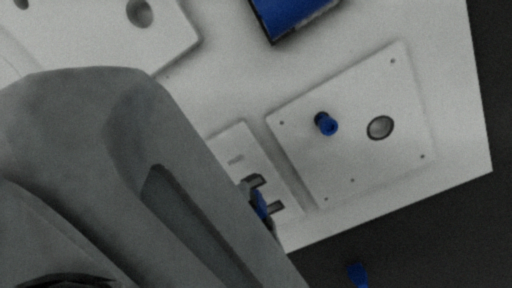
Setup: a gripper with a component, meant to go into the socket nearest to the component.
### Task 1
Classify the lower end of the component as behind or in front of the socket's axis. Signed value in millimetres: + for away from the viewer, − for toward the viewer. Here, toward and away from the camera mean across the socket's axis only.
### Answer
-4.3
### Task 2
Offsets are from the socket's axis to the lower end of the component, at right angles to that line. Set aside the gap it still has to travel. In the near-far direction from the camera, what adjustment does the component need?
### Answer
Move it farther from the camera.
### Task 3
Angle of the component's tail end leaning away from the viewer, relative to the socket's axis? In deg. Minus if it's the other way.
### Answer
-7.3
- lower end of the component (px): (250, 196)
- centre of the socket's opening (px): (251, 182)
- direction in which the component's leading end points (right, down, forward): [0.01, -0.30, 0.95]
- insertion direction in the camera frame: [0.00, -0.42, 0.91]
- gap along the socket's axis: 25.1 mm
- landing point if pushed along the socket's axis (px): (251, 178)
